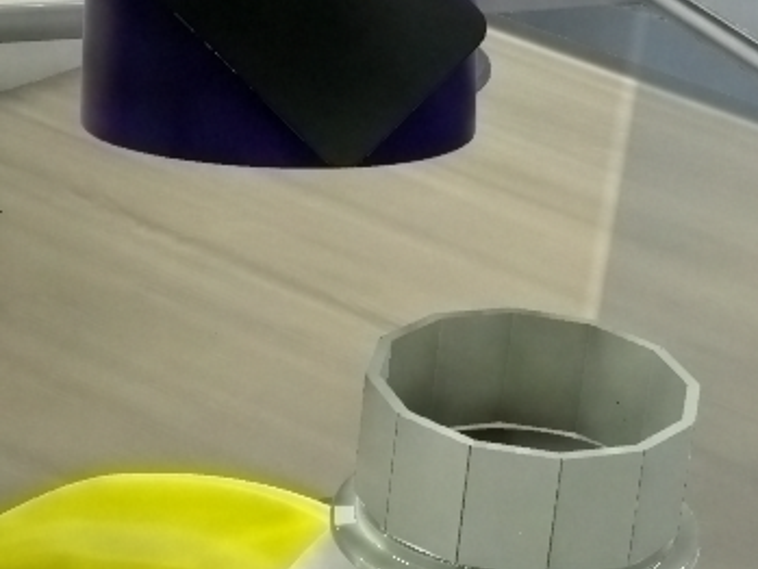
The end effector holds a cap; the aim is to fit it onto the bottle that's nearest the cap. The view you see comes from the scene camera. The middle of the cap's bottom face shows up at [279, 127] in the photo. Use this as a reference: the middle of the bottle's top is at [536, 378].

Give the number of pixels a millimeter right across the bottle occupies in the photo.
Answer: 9.3
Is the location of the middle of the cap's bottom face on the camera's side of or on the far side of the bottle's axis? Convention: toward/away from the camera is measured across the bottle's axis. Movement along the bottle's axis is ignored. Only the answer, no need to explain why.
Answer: Far side
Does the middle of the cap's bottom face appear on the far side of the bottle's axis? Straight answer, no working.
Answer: Yes
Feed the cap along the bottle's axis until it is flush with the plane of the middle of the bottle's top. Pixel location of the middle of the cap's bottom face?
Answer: [263, 313]
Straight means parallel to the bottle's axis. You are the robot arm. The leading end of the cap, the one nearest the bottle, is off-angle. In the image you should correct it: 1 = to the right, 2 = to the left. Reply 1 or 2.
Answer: 2
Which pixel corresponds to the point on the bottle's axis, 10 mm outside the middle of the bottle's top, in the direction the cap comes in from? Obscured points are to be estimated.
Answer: [546, 294]
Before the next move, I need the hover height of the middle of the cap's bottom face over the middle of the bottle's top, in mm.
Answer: 22.0
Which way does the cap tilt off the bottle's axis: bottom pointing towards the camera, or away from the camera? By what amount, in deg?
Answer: 9° towards
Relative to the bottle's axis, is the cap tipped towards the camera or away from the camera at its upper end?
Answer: Away
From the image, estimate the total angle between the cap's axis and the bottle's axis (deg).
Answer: 9
